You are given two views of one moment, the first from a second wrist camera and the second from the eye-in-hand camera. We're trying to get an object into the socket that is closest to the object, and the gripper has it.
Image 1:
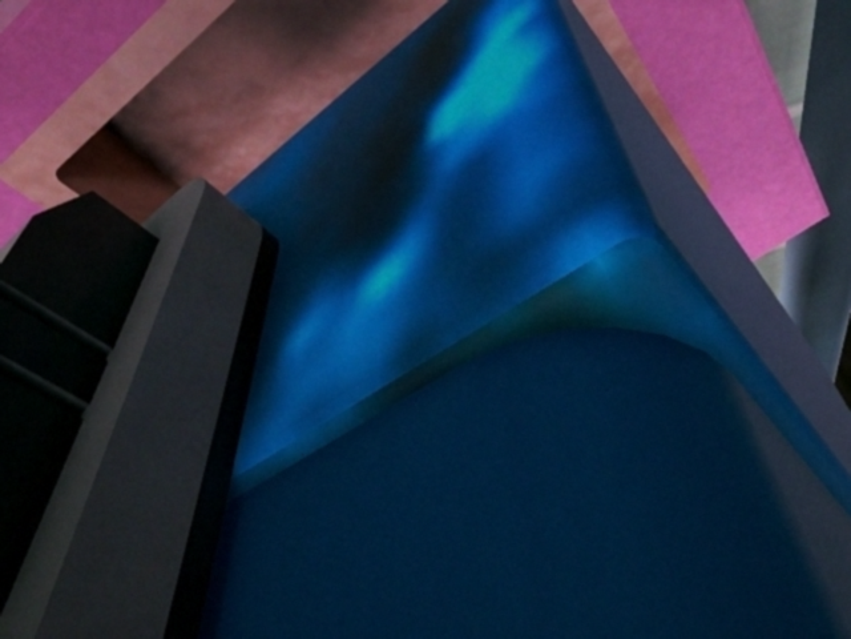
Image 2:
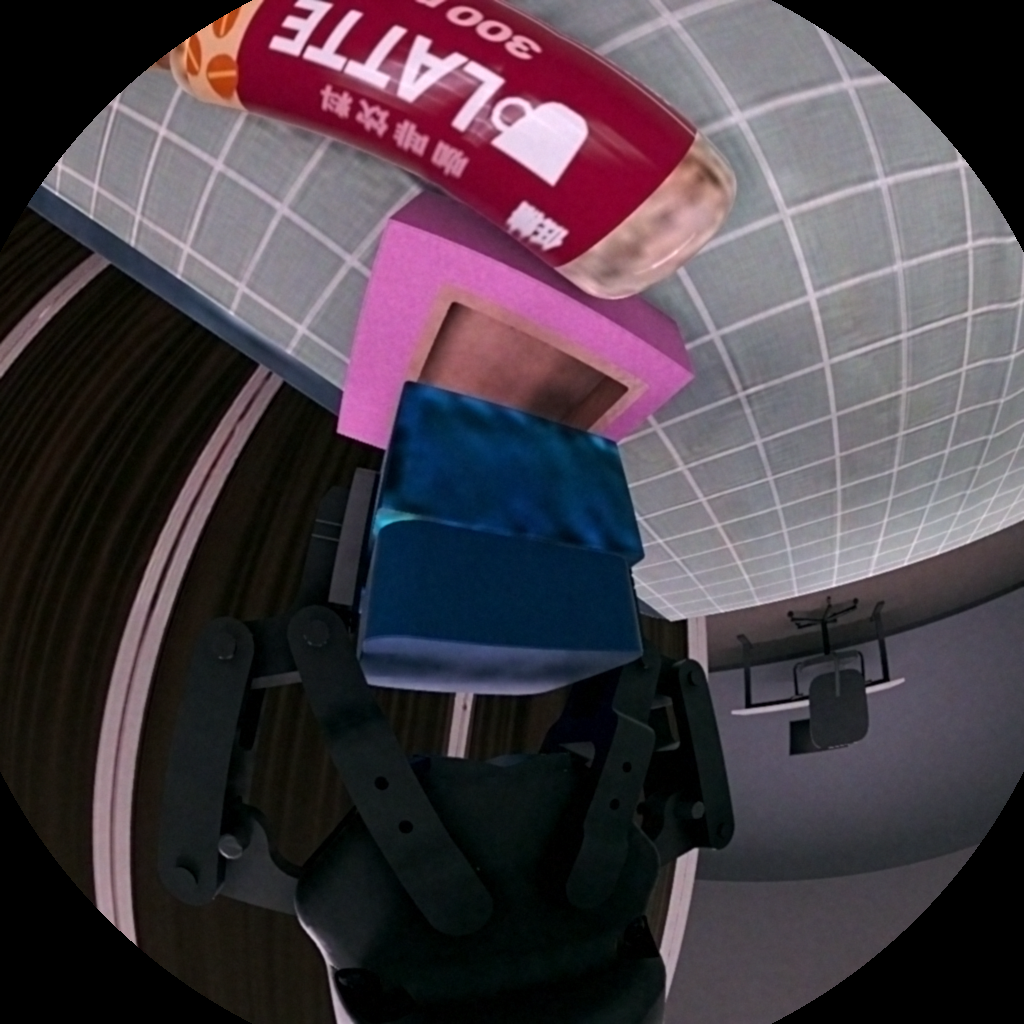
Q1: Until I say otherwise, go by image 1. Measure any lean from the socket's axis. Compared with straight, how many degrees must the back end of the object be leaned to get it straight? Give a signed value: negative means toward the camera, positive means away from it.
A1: +3°

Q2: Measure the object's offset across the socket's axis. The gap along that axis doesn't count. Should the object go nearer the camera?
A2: Yes

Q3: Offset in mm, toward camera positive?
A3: -1.8 mm

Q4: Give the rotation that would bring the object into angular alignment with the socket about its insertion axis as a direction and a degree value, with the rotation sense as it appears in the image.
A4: clockwise 3 deg

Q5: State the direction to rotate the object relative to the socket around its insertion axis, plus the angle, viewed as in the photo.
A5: clockwise, 3°

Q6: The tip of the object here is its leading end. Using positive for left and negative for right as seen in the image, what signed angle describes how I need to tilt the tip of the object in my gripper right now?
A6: 9°

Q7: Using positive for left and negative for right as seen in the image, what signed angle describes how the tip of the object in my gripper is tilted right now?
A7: -9°

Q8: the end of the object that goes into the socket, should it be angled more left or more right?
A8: left

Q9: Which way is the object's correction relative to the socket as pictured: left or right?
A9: Left

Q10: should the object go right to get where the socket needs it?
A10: no
